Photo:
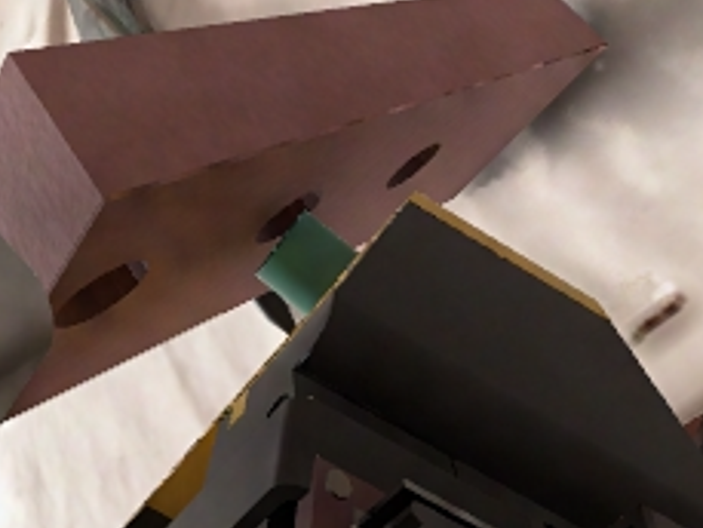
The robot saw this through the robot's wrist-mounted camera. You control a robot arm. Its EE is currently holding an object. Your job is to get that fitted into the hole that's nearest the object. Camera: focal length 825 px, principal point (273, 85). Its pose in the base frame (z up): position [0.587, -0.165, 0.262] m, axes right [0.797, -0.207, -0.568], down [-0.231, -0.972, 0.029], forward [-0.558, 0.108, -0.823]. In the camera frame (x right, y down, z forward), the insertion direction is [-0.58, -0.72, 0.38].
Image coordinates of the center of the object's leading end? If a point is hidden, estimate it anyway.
(279, 240)

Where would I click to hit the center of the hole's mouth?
(289, 217)

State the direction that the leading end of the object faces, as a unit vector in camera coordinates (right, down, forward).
[-0.78, -0.61, 0.11]

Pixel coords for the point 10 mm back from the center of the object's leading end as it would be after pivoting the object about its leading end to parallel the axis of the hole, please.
(312, 285)

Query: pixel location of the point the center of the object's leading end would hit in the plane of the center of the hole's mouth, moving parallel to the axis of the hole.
(262, 217)

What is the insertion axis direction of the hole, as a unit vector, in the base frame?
[-0.51, 0.86, 0.00]

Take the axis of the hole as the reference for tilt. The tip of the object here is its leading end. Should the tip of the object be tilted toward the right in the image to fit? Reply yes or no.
yes

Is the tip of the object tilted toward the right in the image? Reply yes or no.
no

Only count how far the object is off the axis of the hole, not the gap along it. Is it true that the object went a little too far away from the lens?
No

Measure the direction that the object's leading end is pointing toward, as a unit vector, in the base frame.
[-0.54, 0.77, 0.33]

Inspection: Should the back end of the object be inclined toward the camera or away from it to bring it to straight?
The back end should be inclined 14° toward the camera.

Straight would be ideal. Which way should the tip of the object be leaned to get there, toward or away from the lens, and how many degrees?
Away from the lens, 14°

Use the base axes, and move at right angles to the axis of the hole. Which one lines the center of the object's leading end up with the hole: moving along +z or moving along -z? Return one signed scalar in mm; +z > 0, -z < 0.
-13.0
